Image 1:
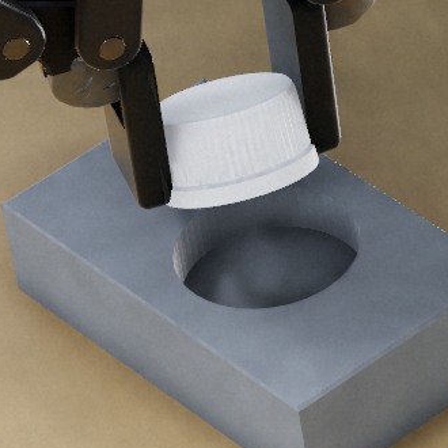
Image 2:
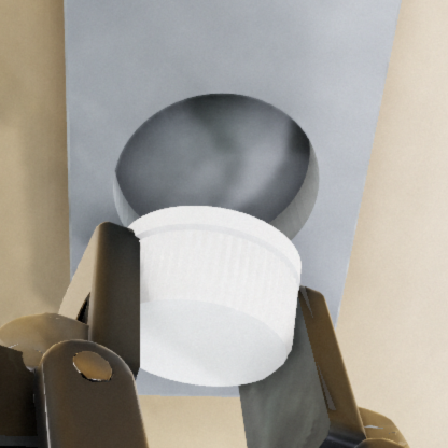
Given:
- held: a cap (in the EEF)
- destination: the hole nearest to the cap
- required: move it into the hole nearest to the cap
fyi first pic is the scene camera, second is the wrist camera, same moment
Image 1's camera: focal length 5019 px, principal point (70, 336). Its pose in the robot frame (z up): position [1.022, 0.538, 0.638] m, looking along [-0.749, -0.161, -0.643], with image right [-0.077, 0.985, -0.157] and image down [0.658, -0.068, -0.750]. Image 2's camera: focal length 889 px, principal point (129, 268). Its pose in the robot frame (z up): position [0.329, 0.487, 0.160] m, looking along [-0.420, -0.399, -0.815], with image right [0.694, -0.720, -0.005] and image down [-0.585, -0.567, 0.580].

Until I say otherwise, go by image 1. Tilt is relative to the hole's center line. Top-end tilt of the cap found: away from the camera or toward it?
The top end is tilted 24° away from the camera.
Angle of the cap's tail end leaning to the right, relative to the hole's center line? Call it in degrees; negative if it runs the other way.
-5
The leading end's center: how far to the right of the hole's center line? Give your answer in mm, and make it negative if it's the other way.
-2.8
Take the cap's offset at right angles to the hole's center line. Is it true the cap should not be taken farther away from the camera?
Yes
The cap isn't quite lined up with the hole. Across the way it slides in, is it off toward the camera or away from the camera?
away
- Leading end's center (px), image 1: (240, 180)
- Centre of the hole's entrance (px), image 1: (266, 246)
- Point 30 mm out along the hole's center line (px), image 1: (245, 126)
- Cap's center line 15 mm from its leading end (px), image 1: (221, 107)
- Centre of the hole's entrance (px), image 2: (215, 188)
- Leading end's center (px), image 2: (208, 260)
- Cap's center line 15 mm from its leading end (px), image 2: (197, 336)
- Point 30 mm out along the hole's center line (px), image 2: (230, 289)
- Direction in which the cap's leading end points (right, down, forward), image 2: [0.17, -0.83, 0.53]
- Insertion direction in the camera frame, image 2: [0.00, -0.58, 0.81]
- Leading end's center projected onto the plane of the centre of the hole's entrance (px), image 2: (204, 223)
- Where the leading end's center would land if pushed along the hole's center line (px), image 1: (248, 226)
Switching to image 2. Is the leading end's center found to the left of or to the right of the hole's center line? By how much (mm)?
Left, 2.9 mm
